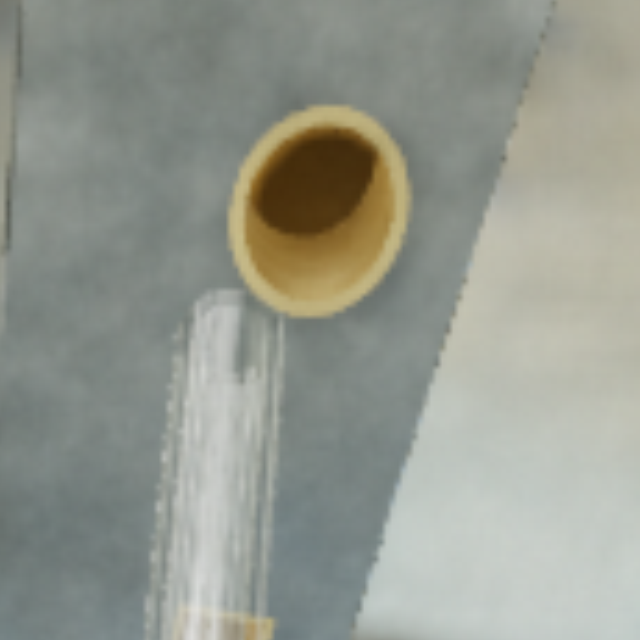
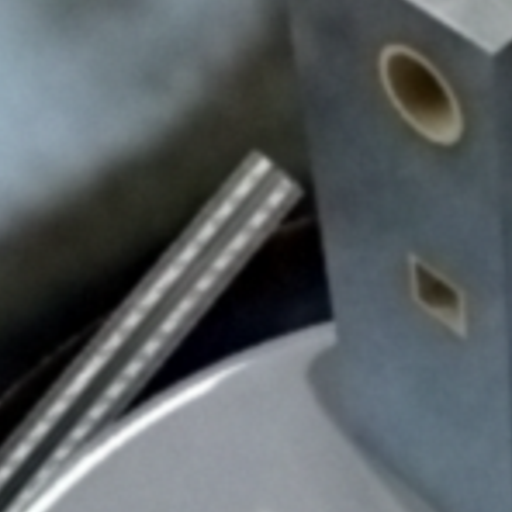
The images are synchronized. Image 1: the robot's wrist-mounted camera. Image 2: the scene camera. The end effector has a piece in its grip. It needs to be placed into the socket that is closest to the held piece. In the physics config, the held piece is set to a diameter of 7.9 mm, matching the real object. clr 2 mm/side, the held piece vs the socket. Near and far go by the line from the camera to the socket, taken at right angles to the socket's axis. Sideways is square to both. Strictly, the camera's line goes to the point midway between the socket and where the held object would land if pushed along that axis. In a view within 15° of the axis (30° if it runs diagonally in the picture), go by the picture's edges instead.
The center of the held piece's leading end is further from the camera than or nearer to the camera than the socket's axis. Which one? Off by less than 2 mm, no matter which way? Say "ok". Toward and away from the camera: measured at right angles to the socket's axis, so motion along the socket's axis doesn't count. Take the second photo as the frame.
Further
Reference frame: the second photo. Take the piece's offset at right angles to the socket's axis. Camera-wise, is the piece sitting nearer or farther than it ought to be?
farther
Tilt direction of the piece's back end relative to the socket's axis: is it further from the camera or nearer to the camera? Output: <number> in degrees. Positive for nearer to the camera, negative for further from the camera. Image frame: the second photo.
-18
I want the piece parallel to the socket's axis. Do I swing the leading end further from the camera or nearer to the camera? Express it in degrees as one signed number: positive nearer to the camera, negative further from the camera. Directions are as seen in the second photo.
-18
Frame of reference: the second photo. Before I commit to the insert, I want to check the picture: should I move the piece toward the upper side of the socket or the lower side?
Move it toward the lower side in the picture.
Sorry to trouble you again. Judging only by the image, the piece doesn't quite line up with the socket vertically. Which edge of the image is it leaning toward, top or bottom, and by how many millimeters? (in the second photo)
Top, 3 mm
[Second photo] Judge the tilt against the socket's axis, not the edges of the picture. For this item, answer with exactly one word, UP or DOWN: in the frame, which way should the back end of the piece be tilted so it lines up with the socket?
UP
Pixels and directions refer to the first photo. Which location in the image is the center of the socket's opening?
(318, 217)
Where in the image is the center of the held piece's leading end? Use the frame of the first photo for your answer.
(231, 337)
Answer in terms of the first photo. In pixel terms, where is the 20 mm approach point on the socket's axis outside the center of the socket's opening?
(332, 306)
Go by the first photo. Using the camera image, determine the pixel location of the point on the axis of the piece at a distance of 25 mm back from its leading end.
(204, 620)
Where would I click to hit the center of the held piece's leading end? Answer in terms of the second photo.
(279, 170)
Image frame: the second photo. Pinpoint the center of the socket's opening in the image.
(420, 94)
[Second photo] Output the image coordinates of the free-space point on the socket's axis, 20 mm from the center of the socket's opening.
(298, 186)
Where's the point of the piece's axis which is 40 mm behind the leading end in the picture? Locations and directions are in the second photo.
(54, 438)
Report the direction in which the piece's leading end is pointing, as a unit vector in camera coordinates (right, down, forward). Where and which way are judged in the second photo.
[0.64, -0.73, 0.23]
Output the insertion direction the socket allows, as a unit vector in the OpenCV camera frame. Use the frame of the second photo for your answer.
[0.72, -0.48, 0.50]
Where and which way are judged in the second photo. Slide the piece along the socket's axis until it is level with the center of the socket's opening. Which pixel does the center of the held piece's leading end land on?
(386, 90)
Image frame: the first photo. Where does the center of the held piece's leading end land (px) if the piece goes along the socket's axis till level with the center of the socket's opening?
(230, 255)
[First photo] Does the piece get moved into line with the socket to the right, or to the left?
right
